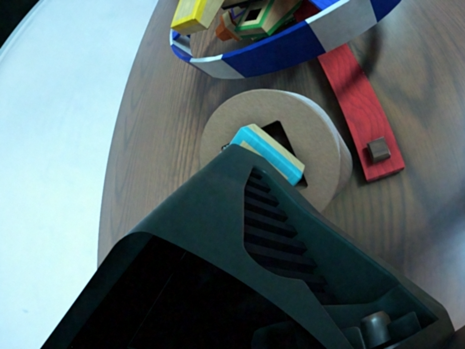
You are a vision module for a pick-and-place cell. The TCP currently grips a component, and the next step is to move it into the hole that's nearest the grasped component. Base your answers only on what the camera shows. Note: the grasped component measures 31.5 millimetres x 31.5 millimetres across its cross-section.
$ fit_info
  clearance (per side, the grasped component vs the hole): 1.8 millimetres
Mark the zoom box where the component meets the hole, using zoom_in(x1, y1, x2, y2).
zoom_in(170, 70, 330, 230)
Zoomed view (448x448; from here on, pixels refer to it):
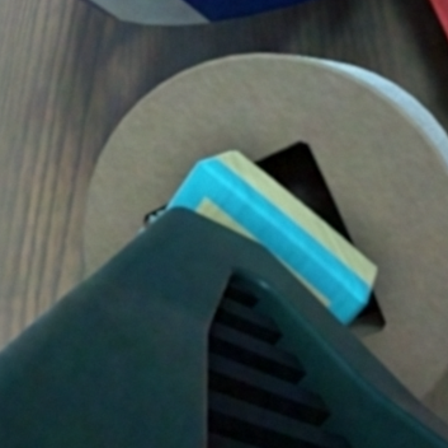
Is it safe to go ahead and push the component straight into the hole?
Not yet. Turn the component 27° clockwise, as seen from its back end. Then push it straight in.
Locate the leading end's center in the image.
(253, 275)
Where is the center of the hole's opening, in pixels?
(259, 270)
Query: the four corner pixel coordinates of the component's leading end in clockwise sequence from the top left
(234, 145), (382, 269), (268, 392), (139, 280)
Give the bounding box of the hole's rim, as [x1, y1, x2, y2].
[140, 137, 388, 382]
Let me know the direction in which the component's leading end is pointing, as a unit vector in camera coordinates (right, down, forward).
[0.40, -0.31, 0.86]
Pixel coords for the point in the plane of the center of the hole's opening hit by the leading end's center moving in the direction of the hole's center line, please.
(259, 269)
